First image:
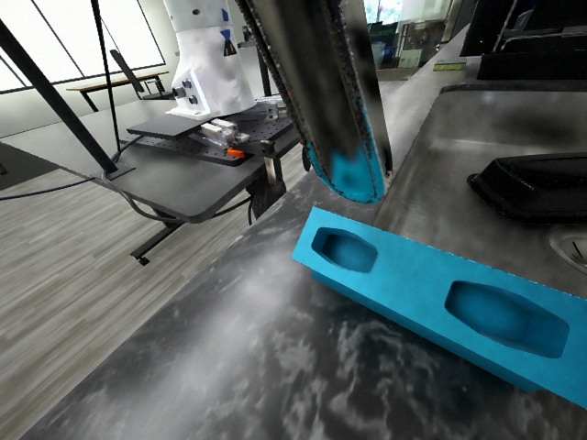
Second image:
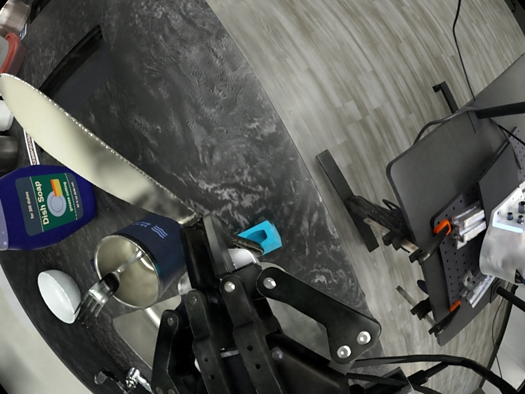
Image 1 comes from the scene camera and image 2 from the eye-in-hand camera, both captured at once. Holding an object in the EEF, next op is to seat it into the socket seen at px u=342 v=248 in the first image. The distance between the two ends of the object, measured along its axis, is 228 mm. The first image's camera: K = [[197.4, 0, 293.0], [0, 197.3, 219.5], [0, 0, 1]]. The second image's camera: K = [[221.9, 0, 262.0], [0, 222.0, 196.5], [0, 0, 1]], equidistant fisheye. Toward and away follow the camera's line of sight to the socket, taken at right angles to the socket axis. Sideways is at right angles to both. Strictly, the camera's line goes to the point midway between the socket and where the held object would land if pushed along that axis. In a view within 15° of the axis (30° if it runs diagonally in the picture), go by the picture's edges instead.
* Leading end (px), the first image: (358, 193)
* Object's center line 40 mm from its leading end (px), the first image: (336, 125)
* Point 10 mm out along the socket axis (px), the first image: (337, 245)
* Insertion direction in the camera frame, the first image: [0.40, 0.24, 0.88]
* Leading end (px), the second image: (258, 253)
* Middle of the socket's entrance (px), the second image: (255, 238)
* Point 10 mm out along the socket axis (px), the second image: (252, 236)
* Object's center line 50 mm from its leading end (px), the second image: (236, 242)
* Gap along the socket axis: 0.0122 m
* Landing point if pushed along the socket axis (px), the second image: (261, 255)
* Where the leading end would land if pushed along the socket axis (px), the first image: (361, 204)
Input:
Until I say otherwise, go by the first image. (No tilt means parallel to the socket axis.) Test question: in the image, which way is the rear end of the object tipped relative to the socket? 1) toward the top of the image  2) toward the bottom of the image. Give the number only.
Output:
2
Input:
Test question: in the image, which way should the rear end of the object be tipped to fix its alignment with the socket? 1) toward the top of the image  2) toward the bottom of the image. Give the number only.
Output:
1
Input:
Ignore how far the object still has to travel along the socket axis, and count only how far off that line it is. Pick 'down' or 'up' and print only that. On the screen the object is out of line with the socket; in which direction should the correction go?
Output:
down
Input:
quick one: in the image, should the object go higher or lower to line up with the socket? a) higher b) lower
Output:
b
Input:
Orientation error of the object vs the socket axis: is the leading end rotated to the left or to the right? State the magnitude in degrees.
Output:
0°
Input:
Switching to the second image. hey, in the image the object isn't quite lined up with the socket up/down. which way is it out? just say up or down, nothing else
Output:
down
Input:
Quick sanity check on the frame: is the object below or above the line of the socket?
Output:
Below
